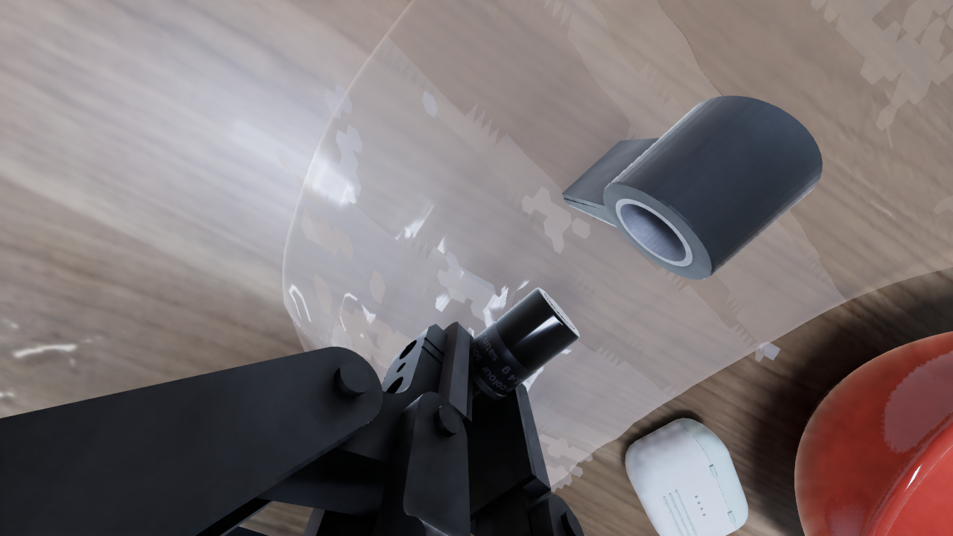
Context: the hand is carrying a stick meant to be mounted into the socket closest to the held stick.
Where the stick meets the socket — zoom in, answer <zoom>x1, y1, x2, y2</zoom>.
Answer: <zoom>400, 90, 750, 440</zoom>
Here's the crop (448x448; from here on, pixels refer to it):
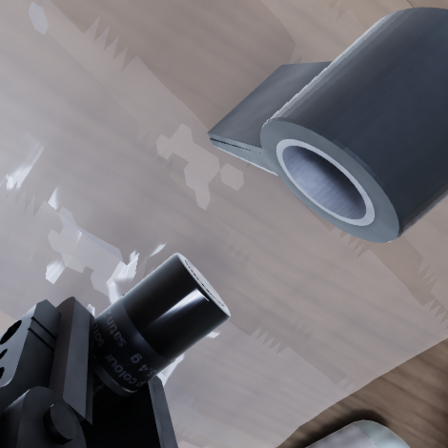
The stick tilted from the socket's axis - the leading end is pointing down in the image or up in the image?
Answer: Down
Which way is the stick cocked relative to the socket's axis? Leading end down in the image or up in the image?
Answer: Down
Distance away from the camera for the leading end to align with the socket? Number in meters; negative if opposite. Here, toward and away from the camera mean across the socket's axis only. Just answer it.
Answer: -0.0037
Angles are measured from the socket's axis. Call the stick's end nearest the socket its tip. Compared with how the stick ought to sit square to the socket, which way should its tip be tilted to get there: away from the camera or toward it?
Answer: Away from the camera
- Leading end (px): [205, 282]
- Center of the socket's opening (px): [321, 182]
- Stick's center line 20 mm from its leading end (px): [136, 336]
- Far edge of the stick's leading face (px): [207, 280]
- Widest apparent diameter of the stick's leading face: 85 px
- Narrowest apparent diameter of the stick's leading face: 8 px
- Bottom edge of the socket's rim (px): [361, 218]
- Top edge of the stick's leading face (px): [178, 250]
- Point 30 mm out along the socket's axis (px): [210, 279]
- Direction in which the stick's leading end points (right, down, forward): [0.73, -0.65, -0.20]
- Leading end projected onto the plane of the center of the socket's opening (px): [314, 186]
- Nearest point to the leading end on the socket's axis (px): [206, 283]
